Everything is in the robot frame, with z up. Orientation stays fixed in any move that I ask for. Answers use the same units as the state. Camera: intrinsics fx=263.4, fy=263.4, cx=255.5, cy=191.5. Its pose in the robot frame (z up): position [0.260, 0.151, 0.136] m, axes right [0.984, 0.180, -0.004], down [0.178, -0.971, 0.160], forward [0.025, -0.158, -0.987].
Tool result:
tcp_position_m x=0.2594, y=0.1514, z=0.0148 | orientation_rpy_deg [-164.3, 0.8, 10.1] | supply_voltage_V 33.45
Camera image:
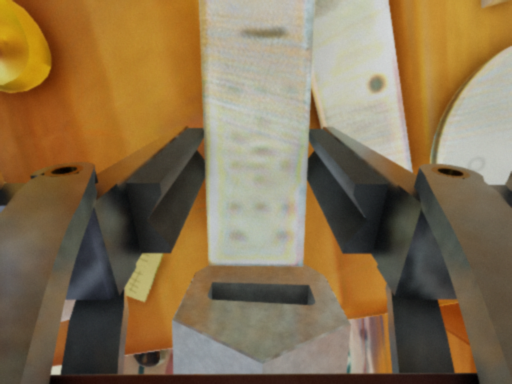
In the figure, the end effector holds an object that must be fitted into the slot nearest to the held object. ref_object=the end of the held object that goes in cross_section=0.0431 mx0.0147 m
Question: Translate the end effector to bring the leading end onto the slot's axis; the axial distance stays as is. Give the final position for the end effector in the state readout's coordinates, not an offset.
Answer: x=0.2620, y=0.1518, z=0.0265
